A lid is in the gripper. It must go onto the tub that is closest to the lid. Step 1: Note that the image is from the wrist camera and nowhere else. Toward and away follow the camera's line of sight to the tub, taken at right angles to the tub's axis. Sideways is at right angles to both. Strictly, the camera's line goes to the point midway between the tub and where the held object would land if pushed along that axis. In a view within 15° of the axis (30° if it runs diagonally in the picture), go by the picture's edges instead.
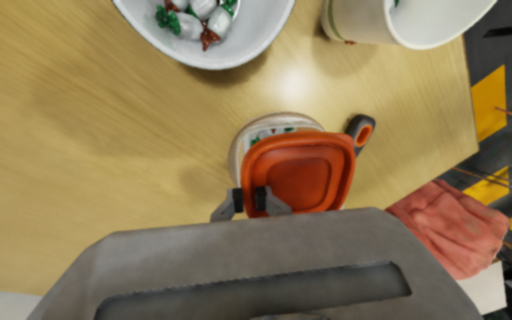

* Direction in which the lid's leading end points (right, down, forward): [-0.11, -0.48, 0.87]
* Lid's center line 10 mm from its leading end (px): (300,187)
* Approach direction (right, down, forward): [-0.15, -0.52, 0.84]
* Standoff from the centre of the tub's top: 25.6 mm
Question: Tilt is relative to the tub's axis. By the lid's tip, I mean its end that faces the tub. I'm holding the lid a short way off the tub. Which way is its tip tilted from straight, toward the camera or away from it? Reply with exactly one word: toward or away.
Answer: away
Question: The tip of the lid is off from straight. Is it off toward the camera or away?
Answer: away
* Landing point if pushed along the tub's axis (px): (289,168)
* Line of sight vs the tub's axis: 39 deg
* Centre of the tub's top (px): (281,168)
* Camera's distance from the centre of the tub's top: 19.8 cm
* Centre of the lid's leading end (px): (296,181)
